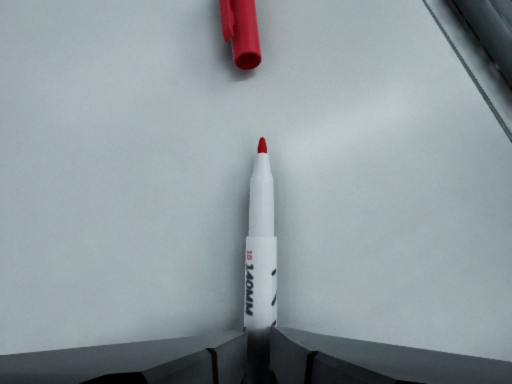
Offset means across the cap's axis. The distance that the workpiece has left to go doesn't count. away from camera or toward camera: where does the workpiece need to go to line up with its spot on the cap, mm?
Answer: away from camera, 3 mm

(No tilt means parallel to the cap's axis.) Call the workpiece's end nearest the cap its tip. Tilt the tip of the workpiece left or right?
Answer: Left

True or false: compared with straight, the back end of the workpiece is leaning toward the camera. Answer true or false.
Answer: true

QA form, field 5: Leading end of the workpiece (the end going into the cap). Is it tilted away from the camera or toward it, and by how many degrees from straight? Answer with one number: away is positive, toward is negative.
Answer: 4°

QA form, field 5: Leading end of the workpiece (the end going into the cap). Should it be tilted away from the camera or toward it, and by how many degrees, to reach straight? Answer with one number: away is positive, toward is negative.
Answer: -4°

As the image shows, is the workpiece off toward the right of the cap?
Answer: Yes
